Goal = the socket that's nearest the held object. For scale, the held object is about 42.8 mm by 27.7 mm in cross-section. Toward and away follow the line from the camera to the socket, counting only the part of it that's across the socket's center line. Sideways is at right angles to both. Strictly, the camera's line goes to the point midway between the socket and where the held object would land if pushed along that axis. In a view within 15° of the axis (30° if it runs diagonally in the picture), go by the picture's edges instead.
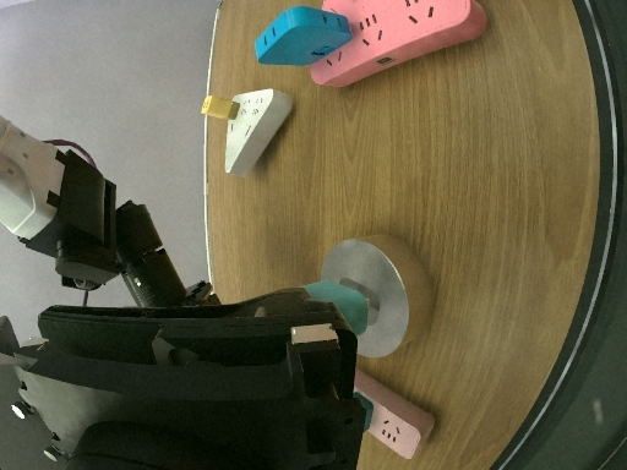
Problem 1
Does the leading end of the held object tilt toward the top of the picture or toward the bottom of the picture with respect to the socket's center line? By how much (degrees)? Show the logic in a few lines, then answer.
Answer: Leading end at (361, 299)
10 mm back along its center line: (350, 303)
If it were straight, that would be at (350, 303)
The difference has a component of 0.0 px toward the top of the picture
At about 1.58 px/mm, that's 0.0 / 1.58 = 0.0 mm
Its rear end leans asin(0.0 / 10) = 0° that way
=> 0°

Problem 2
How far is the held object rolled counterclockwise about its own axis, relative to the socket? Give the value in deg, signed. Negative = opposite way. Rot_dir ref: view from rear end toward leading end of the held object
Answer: 6

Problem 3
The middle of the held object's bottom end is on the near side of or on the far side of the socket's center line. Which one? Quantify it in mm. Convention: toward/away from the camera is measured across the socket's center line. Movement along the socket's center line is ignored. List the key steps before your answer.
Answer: Leading end at (361, 299), socket at (357, 301)
Gap along the axis ≈ 14.6 mm
Pushed straight in, it lands at (376, 293)
Its miss has a component of 20.8 px to the near side
Scale that way ≈ 0.95 px/mm
Offset = 20.8 / 0.95 = 21.9 mm
=> 21.9 mm to the near side

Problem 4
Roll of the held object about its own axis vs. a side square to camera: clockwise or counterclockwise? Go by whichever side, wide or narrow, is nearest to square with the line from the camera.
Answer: clockwise

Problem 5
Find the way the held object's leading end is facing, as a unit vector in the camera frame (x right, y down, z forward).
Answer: [0.82, -0.11, 0.56]

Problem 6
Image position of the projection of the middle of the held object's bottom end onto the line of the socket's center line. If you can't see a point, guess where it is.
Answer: (342, 306)
